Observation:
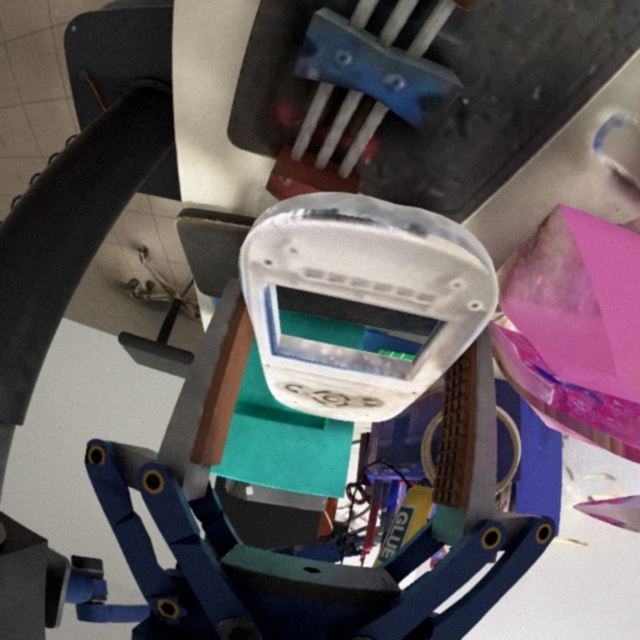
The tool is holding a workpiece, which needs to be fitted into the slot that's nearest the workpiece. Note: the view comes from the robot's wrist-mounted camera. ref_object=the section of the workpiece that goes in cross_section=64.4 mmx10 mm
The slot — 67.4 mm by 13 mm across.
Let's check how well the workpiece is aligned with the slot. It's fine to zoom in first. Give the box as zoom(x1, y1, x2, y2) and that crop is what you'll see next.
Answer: zoom(150, 160, 500, 510)
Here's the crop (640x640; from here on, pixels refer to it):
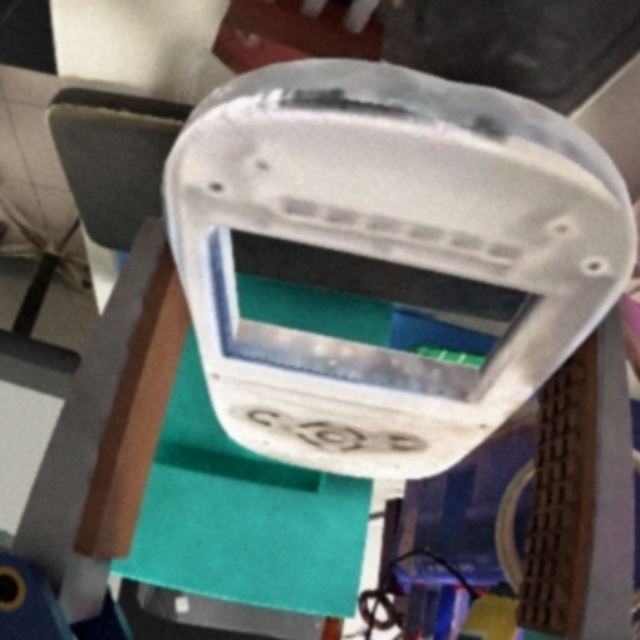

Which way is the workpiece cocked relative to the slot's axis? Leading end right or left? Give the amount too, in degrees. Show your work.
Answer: Leading end at (331,458)
50 mm back along its center line: (354,392)
If it were straight, that would be at (356,413)
The difference has a component of 1.4 px left
At about 4.49 px/mm, that's 1.4 / 4.49 = 0.3 mm
Its tail end leans asin(0.3 / 50) = 0° that way
Answer: 0°

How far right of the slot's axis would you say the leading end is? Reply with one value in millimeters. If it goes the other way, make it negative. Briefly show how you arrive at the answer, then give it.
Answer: Leading end at (331,458), slot at (218,455)
Gap along the axis ≈ 4.1 mm
Pushed straight in, it lands at (330,461)
Its miss has a component of 112.1 px right
Scale that way ≈ 3.29 px/mm
Offset = 112.1 / 3.29 = 34.1 mm
Answer: +34.1

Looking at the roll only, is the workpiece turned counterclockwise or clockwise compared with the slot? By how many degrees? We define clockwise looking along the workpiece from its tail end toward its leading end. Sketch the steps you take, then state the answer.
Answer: Across its leading end, its midline runs from (289,450) to (373,465)
Matched to the slot, that would run from (289,451) to (373,464)
So it's rolled about 2° clockwise
Answer: Clockwise, 2°

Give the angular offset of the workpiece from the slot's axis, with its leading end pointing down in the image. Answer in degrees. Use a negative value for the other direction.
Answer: +6

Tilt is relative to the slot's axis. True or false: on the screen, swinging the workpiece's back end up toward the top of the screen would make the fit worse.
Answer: True

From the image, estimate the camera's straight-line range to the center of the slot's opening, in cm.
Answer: 18.1 cm

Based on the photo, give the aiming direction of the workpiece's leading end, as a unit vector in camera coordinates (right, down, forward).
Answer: [-0.07, 0.55, 0.83]
